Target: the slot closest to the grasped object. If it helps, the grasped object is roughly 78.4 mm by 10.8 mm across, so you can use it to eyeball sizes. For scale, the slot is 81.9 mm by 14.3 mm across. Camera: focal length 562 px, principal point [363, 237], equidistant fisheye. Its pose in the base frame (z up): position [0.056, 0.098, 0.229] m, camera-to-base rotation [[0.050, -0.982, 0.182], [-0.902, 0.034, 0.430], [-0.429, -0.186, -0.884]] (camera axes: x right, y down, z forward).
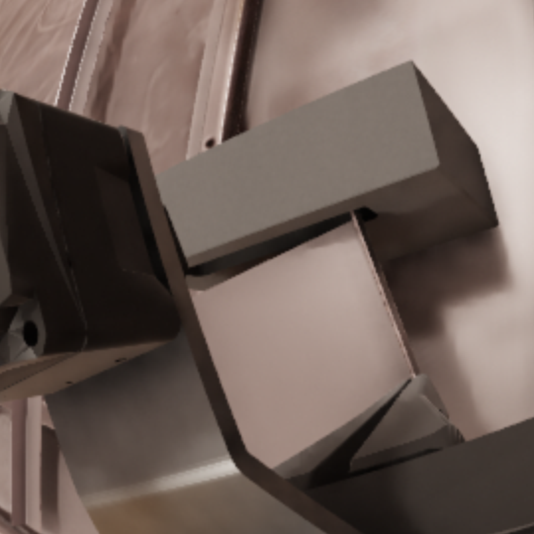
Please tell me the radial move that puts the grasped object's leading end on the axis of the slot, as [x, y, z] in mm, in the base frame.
[0.5, -1.8, -6.3]
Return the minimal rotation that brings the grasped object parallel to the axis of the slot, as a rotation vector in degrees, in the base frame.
[-1, 5, -8]
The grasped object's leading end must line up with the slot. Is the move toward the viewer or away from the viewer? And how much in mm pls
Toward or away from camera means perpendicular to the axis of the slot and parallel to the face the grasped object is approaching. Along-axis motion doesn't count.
Hard to tell from this view: probably between 3.0 mm away and 13.0 mm away. I'd look again from closer, or from another side.
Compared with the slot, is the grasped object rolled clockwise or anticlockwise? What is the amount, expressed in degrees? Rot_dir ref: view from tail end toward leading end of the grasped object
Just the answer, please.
Clockwise, 4°
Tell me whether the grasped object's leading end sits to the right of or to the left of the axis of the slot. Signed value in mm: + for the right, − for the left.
-5.0
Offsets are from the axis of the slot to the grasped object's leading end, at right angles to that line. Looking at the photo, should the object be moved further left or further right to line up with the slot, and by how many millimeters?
Further right, 5.0 mm
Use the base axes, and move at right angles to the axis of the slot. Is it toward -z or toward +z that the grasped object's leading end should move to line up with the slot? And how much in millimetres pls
-z, 6.3 mm
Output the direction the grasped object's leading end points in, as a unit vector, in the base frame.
[0.92, 0.39, 0.09]
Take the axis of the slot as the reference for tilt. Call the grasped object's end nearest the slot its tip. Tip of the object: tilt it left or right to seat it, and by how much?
Right by 9°
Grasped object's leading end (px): [259, 260]
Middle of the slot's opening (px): [271, 246]
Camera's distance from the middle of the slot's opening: 20.2 cm
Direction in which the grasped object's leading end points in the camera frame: [-0.34, -0.90, 0.26]
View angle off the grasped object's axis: 74°
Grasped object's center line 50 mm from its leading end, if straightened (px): [281, 405]
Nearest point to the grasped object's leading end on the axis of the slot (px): [273, 262]
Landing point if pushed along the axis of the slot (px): [257, 244]
